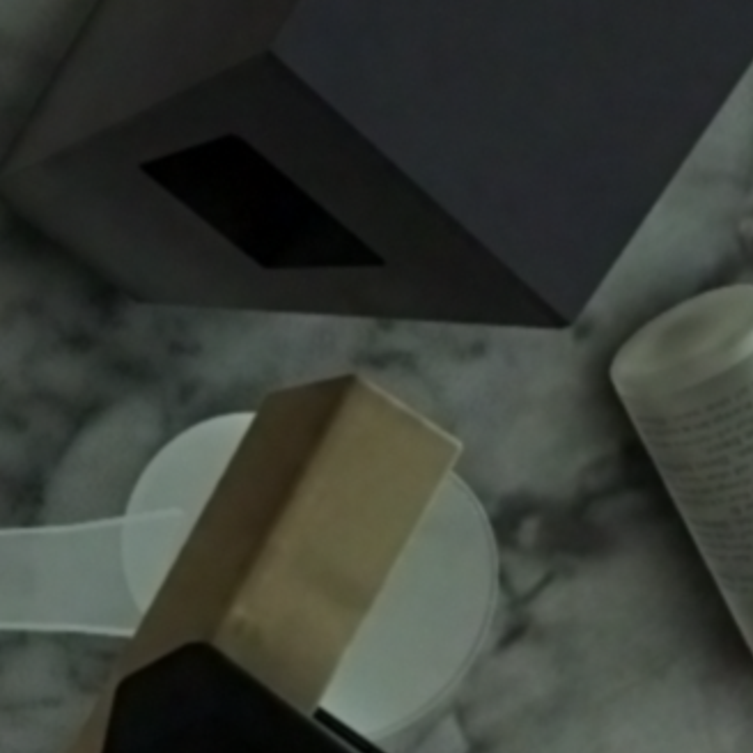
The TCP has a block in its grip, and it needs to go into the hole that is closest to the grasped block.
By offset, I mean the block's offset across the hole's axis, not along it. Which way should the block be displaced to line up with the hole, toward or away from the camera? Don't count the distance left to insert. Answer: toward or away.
toward
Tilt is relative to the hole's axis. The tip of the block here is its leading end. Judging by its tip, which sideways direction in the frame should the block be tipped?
Right
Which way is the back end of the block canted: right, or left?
It's canted right.
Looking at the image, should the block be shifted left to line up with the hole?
Yes
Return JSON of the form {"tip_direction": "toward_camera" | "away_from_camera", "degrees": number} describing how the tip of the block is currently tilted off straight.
{"tip_direction": "away_from_camera", "degrees": 5}
